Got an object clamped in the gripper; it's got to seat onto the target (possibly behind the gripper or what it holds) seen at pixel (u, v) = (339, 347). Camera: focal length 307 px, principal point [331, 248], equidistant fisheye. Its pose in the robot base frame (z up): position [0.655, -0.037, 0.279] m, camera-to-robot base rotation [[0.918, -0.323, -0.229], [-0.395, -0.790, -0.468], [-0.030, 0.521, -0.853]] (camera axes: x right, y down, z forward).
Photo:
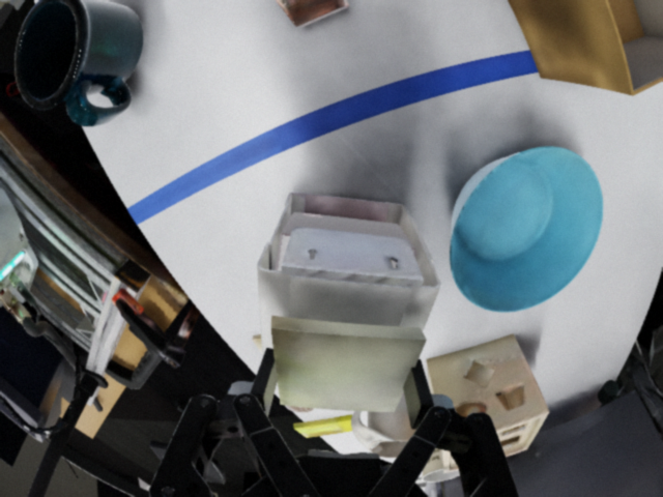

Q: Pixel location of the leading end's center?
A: [341, 367]
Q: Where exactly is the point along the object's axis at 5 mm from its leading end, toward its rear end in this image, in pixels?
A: [341, 374]
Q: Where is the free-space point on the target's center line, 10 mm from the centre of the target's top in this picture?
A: [339, 359]
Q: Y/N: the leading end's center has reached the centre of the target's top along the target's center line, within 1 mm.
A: no
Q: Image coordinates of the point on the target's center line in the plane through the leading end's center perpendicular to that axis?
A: [339, 379]
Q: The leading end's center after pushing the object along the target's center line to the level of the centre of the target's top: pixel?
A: [341, 335]
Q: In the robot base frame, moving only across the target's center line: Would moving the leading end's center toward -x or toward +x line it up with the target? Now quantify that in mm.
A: 5.9 mm -x
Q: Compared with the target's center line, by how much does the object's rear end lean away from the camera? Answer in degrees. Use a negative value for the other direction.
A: +1
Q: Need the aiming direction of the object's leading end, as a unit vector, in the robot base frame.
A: [0.01, 0.02, -1.00]
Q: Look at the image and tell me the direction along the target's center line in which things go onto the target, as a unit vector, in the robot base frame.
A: [0.00, 0.00, -1.00]
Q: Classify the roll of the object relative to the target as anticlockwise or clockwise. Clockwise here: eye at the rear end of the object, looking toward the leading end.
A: anticlockwise
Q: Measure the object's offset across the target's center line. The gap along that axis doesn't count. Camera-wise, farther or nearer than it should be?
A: Nearer
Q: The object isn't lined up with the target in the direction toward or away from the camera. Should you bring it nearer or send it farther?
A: Farther
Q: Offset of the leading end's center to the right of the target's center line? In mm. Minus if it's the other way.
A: +1.0
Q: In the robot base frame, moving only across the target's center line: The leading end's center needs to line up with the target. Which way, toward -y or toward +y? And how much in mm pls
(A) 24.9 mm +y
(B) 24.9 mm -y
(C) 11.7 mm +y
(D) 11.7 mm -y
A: D
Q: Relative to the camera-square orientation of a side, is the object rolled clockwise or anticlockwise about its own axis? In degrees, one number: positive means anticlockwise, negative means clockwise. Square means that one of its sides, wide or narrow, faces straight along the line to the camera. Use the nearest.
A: -4
